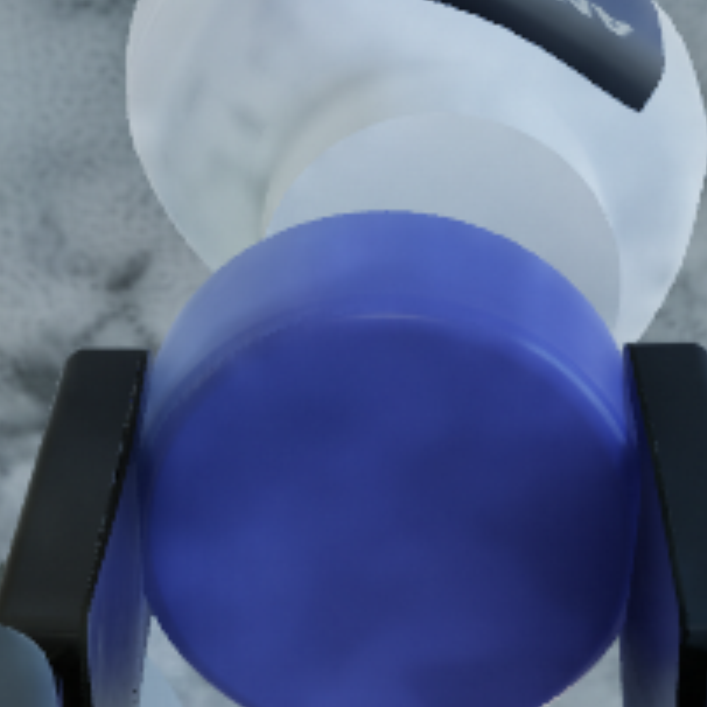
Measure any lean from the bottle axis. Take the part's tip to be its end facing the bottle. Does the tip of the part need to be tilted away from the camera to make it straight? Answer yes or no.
yes
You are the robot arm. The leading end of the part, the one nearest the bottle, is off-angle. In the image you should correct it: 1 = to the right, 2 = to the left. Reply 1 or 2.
2
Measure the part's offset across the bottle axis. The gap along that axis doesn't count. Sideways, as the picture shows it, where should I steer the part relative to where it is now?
Further right
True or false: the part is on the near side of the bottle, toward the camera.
True
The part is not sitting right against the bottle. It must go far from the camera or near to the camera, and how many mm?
Far from the camera, by 2.2 mm.
